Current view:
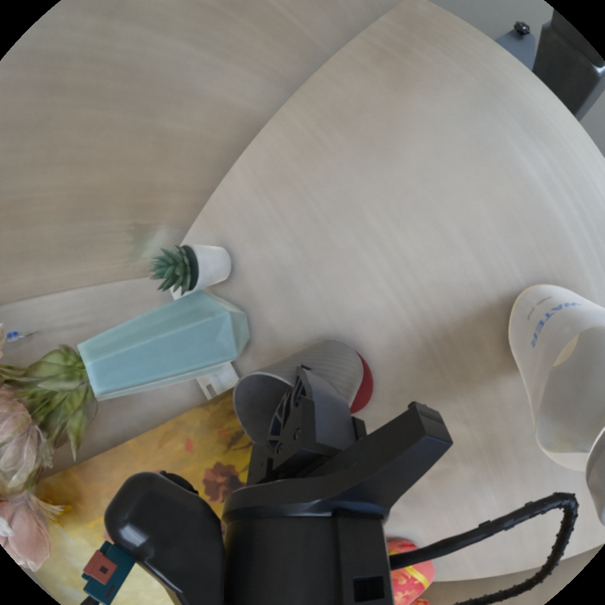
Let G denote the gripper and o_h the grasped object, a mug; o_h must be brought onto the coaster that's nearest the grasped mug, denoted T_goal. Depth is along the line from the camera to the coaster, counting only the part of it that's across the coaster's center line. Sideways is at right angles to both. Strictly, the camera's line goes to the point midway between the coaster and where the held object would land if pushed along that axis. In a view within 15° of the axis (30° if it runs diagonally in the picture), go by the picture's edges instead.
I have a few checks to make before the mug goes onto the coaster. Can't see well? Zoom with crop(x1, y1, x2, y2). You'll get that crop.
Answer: crop(220, 230, 430, 440)
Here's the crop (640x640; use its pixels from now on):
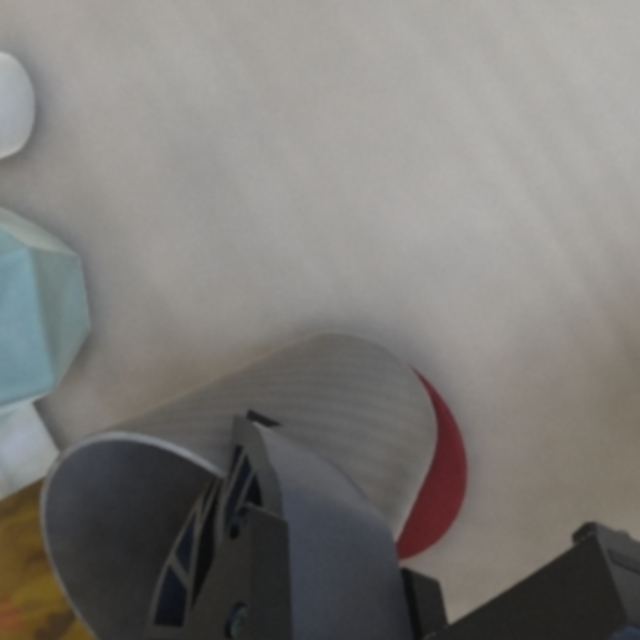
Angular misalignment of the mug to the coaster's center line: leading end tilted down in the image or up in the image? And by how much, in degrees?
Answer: 3.2° up
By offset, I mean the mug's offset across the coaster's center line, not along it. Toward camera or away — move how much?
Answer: 16 mm away from the camera.
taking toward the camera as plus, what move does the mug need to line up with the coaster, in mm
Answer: -16 mm
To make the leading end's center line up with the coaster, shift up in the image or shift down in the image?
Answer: Down
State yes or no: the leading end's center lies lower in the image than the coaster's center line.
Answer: No
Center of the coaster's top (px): [346, 458]
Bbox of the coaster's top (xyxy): [242, 340, 465, 563]
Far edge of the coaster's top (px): [277, 515]
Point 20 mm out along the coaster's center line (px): [319, 483]
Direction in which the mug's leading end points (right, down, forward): [0.51, -0.23, 0.83]
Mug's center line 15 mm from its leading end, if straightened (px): [329, 434]
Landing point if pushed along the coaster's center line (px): [355, 412]
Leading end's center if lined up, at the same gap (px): [341, 462]
